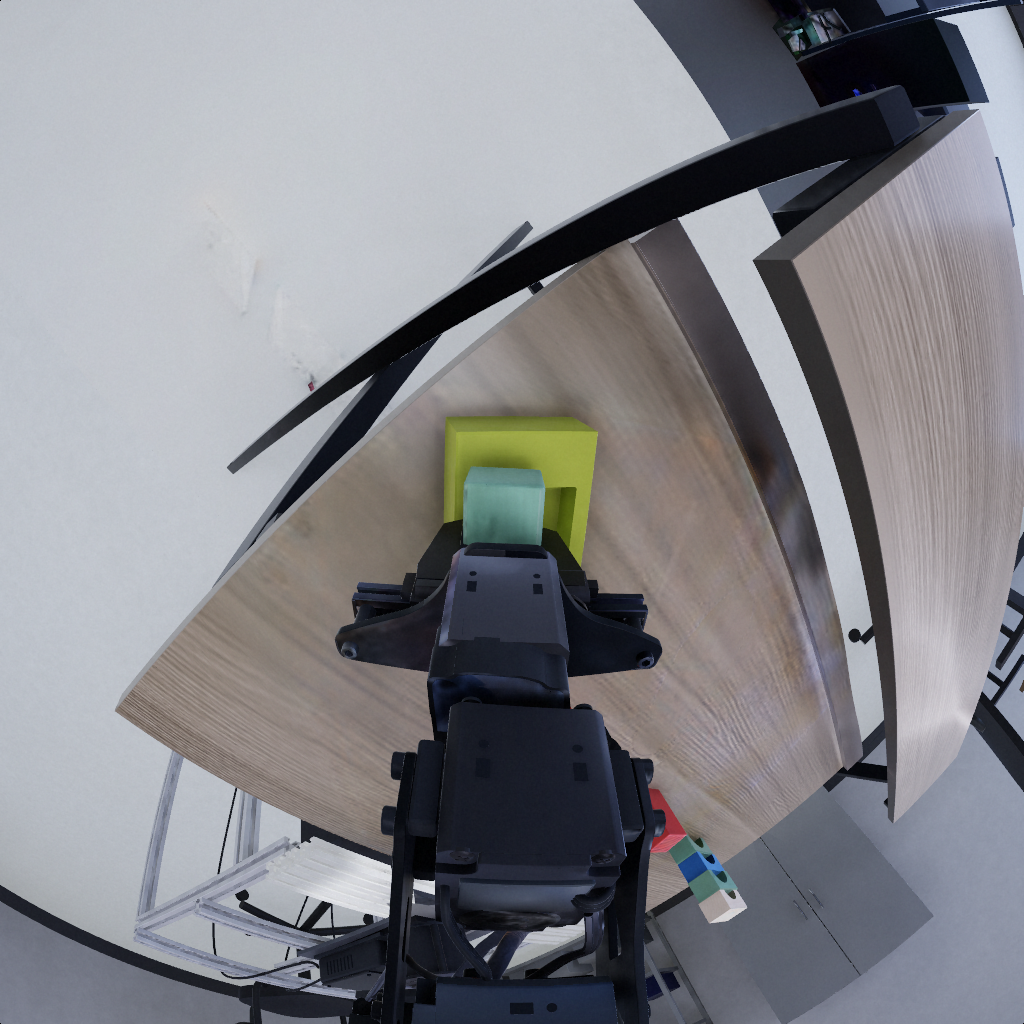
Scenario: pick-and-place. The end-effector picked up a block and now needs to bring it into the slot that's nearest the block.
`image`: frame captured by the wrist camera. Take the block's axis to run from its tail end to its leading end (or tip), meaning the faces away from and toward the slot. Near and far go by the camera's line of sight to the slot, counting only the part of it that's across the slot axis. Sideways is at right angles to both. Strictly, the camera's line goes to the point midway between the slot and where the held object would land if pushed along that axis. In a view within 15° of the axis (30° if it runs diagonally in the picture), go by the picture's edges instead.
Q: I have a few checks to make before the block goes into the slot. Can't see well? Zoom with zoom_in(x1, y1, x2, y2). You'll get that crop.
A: zoom_in(310, 320, 650, 660)
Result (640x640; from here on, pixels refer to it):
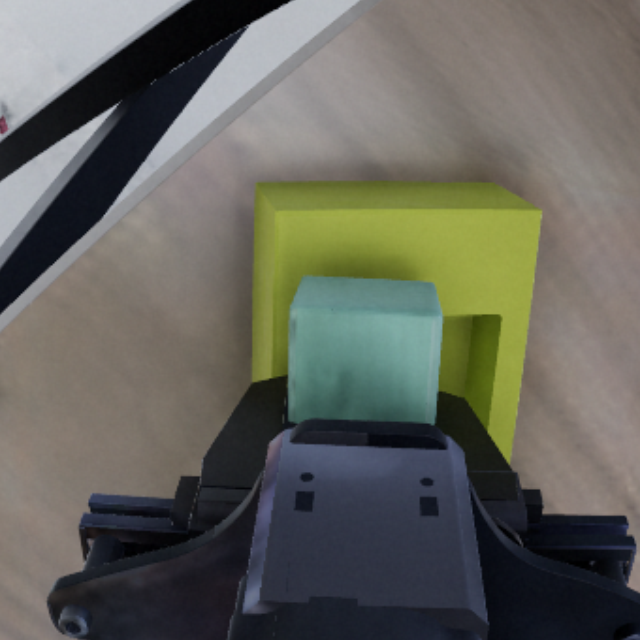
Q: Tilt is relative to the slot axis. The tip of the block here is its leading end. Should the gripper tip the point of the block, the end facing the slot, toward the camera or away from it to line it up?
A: Toward the camera
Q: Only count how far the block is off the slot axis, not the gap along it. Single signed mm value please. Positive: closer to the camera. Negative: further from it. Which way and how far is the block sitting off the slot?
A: 22
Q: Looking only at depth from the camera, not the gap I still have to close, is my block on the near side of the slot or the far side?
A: It's on the near side.
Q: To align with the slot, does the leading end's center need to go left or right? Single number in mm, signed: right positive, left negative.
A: 9
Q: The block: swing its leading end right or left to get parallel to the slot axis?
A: left
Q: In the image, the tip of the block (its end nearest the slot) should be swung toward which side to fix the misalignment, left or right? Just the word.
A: left
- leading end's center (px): [362, 410]
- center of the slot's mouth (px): [427, 438]
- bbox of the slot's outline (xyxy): [358, 313, 502, 552]
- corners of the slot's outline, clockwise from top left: [373, 318], [502, 313], [474, 539], [358, 552]
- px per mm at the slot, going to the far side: 3.4
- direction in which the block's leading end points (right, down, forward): [-0.01, -0.29, 0.96]
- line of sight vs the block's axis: 20°
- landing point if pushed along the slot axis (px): [352, 393]
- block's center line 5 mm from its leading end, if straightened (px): [368, 420]
